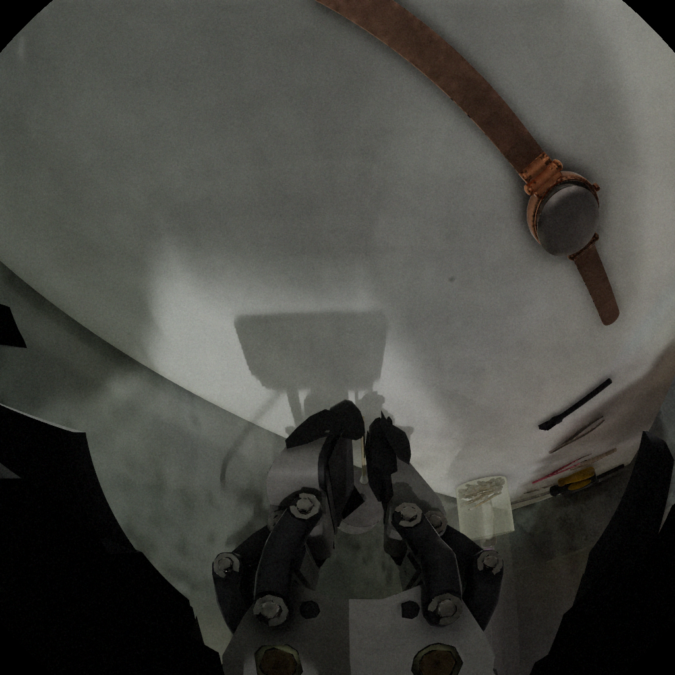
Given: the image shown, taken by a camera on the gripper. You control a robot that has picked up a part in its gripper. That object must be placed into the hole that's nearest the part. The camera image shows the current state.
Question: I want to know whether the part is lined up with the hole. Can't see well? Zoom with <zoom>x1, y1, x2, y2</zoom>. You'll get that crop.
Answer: <zoom>310, 440, 410, 540</zoom>
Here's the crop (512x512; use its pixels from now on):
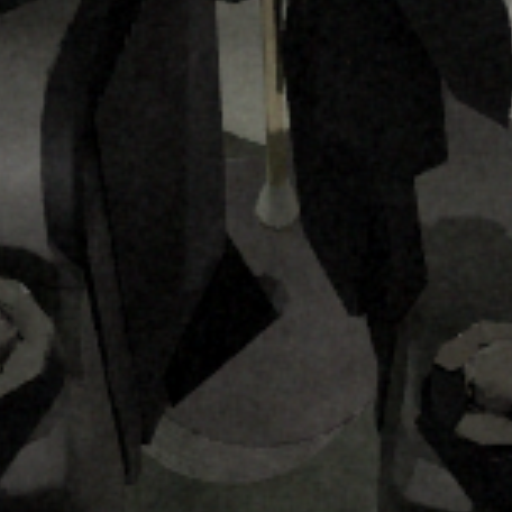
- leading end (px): (278, 226)
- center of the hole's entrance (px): (261, 298)
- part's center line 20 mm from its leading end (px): (276, 151)
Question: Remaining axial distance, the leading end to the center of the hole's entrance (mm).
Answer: Can't tell exactly from nearly end-on: probably 9 to 31 mm. A look from the side would help.
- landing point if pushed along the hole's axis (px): (263, 262)
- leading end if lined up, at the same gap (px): (276, 265)
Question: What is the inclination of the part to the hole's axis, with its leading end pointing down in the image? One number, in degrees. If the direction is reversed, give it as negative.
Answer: 10
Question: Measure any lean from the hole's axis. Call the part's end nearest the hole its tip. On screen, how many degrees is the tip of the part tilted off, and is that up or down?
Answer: 10°, down
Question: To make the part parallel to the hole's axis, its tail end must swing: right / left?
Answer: right
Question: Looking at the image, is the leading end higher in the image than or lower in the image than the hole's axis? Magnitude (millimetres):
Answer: 4.9 mm higher
